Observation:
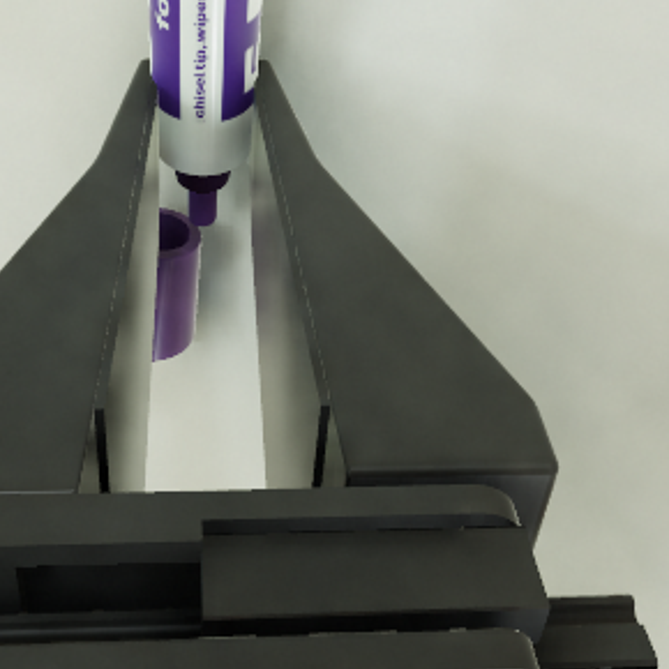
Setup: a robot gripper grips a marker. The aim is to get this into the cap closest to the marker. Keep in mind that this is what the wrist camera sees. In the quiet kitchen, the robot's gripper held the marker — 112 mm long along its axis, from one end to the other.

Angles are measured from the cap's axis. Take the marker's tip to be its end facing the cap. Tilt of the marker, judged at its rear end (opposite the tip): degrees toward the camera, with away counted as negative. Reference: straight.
10.5°
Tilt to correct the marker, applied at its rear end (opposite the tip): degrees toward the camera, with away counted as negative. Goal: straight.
-10.5°
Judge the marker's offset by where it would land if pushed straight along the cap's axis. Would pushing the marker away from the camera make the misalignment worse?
No
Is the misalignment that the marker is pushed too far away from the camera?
No
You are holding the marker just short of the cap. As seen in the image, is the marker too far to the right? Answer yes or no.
Yes
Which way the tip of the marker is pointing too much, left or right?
It points too much to the right.
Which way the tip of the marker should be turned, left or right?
It should be turned to the left.
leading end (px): (202,224)
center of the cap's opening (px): (159,231)
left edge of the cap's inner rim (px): (128,226)
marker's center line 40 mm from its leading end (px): (204,38)
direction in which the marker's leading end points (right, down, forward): [-0.04, 0.77, 0.64]
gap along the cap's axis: 0.45 cm
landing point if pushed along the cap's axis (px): (198,244)
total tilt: 12.1°
